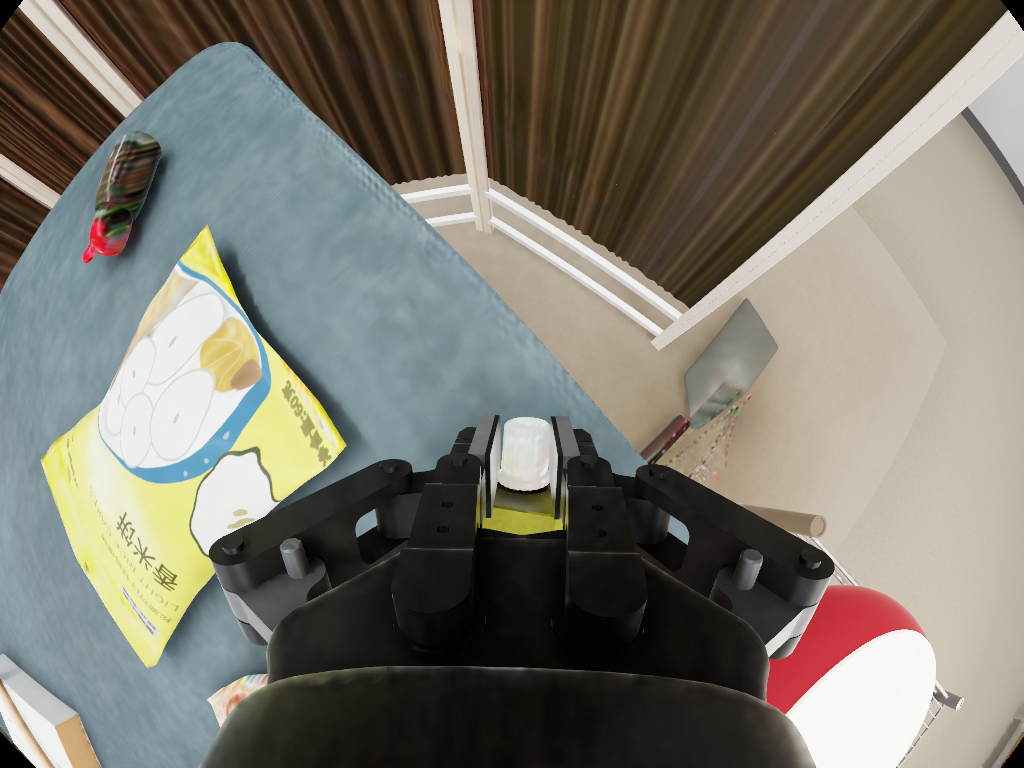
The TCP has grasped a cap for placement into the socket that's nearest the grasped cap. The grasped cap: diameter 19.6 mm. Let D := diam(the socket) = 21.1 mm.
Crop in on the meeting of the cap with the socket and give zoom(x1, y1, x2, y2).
zoom(440, 380, 600, 540)
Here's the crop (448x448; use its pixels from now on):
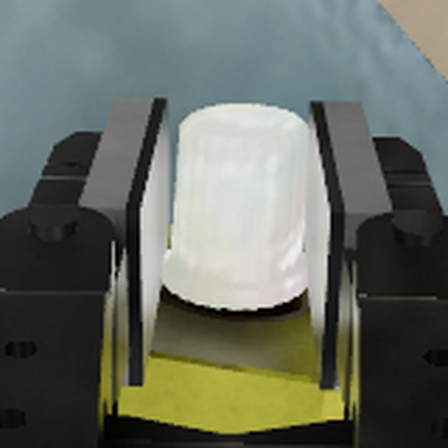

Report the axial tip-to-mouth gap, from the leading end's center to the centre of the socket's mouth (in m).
0.0039

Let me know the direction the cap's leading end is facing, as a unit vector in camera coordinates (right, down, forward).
[-0.02, 0.98, 0.19]

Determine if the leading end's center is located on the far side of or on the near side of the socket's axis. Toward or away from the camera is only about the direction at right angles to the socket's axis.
Near side

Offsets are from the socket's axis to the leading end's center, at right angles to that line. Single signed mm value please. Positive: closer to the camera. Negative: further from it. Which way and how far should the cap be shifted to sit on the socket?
-7.6

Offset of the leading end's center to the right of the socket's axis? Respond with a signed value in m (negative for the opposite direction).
0.0005

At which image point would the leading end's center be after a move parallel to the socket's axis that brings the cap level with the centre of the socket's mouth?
(231, 308)

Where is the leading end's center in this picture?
(235, 281)

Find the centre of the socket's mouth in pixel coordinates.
(230, 289)

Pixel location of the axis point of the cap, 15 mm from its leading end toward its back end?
(238, 175)

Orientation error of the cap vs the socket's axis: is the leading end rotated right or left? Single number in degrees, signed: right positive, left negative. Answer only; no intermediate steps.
5

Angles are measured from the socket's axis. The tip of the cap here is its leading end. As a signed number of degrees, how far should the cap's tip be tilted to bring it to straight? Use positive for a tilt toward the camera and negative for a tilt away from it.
+5°

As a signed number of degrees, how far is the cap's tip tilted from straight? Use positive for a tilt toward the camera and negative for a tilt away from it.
-5°

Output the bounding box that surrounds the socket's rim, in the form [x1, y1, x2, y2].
[154, 264, 307, 318]

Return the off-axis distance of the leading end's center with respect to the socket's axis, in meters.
0.0076
